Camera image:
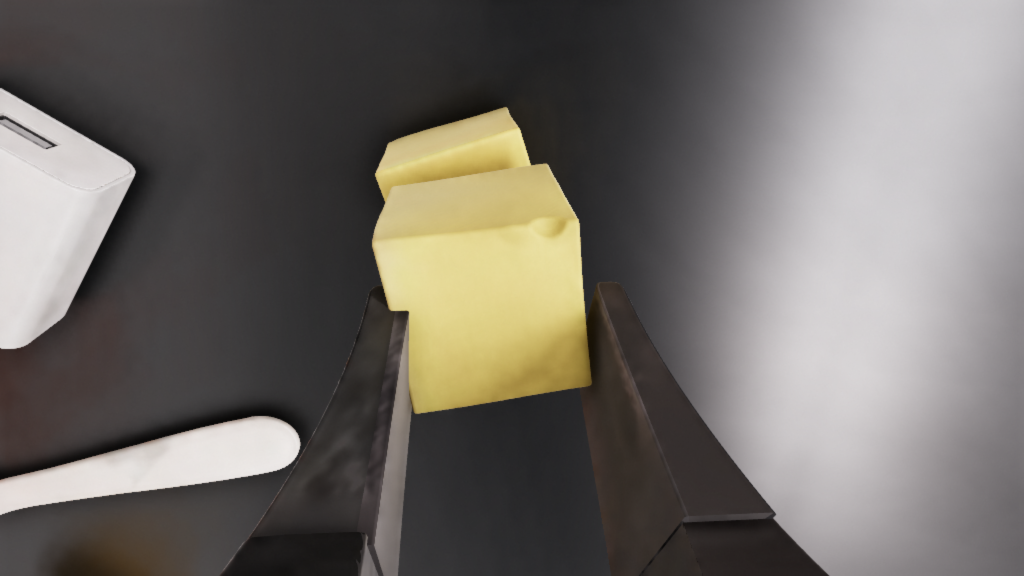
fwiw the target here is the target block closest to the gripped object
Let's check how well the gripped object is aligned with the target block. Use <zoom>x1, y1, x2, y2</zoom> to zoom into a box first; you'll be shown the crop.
<zoom>270, 0, 650, 380</zoom>
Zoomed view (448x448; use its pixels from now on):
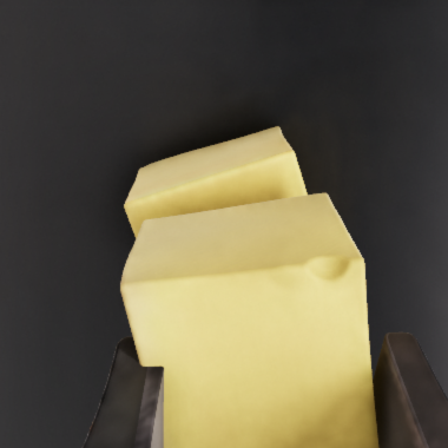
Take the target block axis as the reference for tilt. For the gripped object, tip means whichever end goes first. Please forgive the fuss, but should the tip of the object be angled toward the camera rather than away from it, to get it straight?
No
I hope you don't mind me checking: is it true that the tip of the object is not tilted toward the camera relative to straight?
No
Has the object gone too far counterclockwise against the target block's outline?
No
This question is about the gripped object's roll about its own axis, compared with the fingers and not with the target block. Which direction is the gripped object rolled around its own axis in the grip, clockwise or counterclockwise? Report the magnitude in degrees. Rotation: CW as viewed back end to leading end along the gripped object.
10° counterclockwise
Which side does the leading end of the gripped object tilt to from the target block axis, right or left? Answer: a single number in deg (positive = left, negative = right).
1
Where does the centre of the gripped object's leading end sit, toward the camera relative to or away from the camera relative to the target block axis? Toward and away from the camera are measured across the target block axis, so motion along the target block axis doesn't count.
Away
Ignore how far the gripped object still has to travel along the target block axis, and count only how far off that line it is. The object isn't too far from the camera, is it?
Yes, it is.
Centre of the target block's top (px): [235, 260]
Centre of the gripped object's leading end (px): [250, 292]
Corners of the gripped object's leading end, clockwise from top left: [141, 219], [328, 189], [348, 358], [180, 385]
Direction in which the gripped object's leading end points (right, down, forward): [-0.08, -0.43, 0.90]
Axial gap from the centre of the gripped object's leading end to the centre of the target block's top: 8.0 mm
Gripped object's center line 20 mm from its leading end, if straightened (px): [254, 333]
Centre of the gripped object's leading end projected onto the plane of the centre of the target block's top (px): [249, 279]
